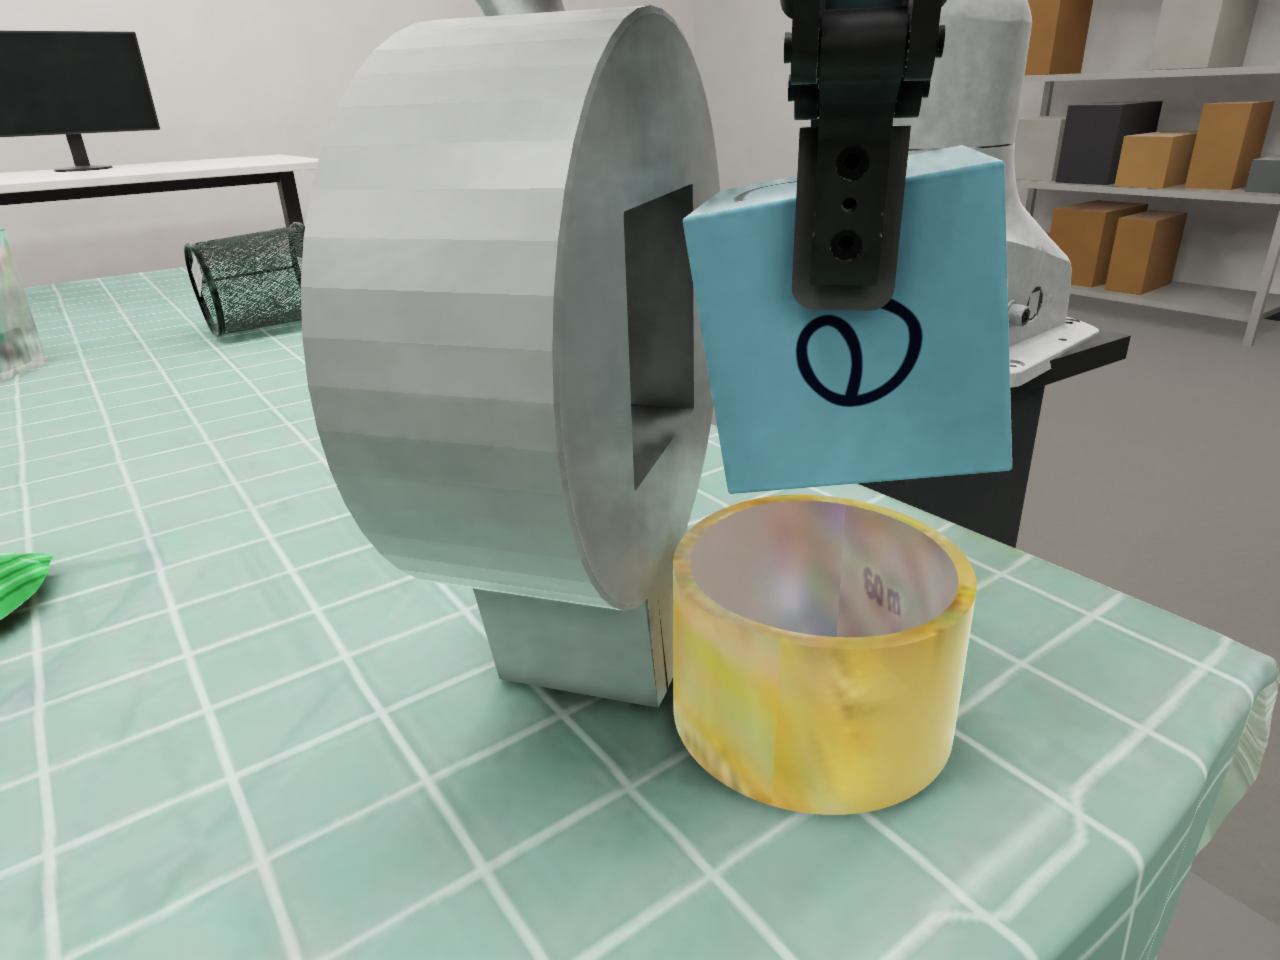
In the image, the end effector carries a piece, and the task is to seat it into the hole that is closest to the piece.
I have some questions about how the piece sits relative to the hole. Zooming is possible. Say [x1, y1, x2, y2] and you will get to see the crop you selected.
[400, 0, 1040, 640]
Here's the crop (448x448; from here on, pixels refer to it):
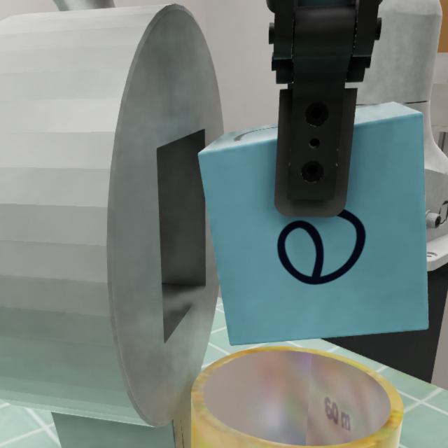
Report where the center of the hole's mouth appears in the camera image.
(185, 230)
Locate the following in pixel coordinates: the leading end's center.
(226, 232)
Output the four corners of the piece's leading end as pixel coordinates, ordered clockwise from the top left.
(196, 152), (223, 133), (246, 288), (229, 346)
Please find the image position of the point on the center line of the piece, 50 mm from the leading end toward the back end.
(357, 214)
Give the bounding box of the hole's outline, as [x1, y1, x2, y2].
[156, 128, 205, 344]
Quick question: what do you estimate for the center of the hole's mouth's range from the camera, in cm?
23.9 cm
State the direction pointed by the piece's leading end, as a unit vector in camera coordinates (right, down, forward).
[-0.96, 0.09, 0.28]
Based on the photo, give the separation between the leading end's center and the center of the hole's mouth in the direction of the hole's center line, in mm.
17 mm
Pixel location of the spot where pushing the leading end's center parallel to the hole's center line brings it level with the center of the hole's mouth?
(186, 230)
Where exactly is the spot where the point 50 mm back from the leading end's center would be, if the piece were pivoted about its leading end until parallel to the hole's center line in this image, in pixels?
(357, 238)
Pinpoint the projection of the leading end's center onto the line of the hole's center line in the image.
(226, 232)
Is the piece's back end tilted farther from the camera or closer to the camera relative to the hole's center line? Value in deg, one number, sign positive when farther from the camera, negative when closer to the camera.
2.0
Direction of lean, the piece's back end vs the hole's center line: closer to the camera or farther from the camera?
Farther
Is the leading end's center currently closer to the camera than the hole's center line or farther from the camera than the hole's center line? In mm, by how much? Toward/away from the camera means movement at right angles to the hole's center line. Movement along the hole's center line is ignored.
Farther, 1 mm
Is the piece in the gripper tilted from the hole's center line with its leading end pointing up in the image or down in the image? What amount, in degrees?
Down, 10.3 deg
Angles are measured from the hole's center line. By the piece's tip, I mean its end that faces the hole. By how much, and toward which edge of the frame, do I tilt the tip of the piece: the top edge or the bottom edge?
10.3° toward the top edge
